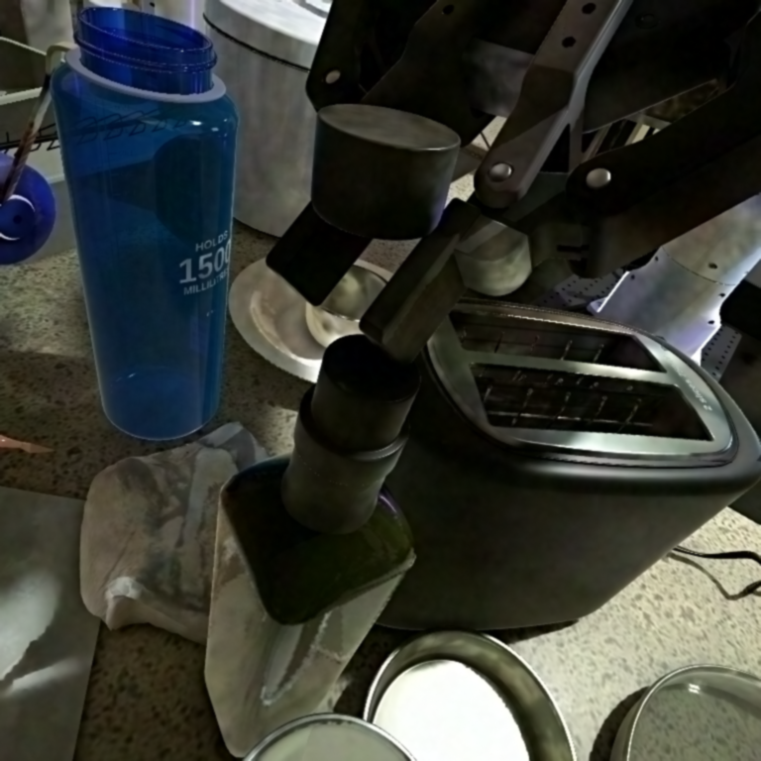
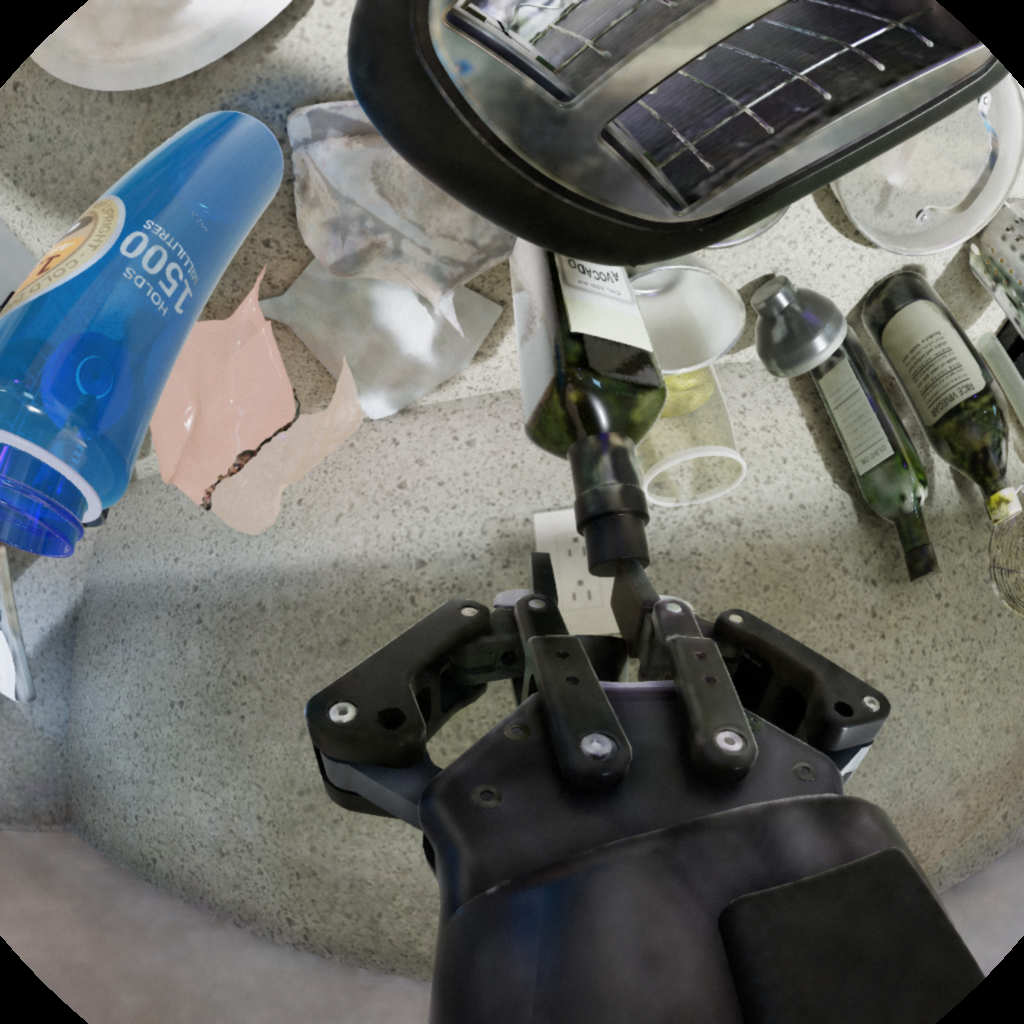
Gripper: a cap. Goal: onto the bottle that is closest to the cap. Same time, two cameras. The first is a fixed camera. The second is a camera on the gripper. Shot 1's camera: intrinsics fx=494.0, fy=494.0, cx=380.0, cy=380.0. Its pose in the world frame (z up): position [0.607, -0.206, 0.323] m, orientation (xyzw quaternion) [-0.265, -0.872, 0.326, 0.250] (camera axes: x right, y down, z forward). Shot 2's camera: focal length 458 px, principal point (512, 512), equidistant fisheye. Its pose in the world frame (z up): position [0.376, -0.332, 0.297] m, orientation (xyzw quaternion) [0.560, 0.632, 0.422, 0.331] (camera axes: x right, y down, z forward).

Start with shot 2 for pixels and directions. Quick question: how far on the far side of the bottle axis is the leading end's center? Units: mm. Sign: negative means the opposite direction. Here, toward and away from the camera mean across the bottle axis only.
-14.3
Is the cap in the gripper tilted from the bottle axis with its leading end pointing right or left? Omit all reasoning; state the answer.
right
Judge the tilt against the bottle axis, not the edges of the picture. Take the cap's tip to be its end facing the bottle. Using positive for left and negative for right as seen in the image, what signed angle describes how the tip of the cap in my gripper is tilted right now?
-7°
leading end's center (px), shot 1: (375, 212)
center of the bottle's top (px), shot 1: (373, 365)
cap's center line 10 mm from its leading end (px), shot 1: (382, 168)
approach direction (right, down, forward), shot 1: [-0.26, 0.70, 0.66]
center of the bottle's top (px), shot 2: (619, 568)
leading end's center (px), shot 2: (584, 640)
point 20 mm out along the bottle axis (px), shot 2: (626, 618)
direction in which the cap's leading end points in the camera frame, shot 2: [0.06, -0.91, 0.40]
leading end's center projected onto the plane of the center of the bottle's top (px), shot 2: (576, 562)
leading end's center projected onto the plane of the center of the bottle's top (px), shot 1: (348, 311)
